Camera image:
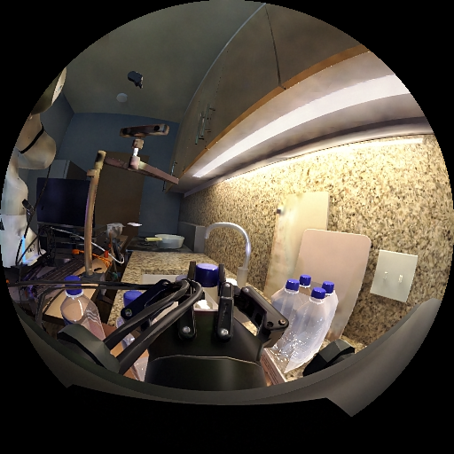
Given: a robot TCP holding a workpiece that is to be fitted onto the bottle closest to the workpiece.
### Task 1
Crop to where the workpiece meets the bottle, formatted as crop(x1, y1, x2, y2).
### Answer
crop(160, 250, 260, 350)
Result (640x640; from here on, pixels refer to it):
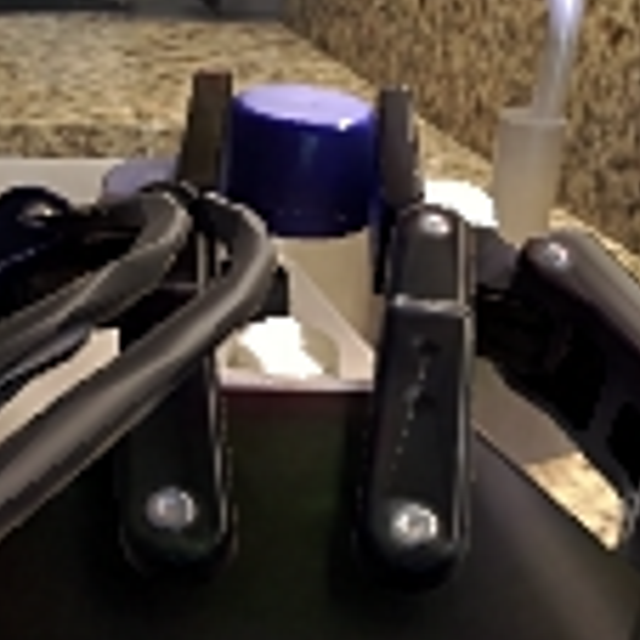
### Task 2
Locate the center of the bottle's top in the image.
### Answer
(284, 346)
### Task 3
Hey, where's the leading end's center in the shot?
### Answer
(295, 211)
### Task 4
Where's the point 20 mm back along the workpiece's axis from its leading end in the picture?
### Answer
(304, 111)
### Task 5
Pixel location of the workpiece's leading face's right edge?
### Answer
(373, 218)
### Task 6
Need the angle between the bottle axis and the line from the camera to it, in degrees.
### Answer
59°
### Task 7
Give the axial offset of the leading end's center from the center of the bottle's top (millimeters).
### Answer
37 mm
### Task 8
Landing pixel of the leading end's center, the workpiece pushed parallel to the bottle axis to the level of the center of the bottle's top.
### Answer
(282, 374)
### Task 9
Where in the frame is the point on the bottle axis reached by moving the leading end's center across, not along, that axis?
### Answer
(297, 189)
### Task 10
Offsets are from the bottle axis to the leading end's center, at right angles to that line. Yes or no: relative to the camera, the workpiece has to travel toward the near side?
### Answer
No
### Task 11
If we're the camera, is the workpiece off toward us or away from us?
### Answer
toward us
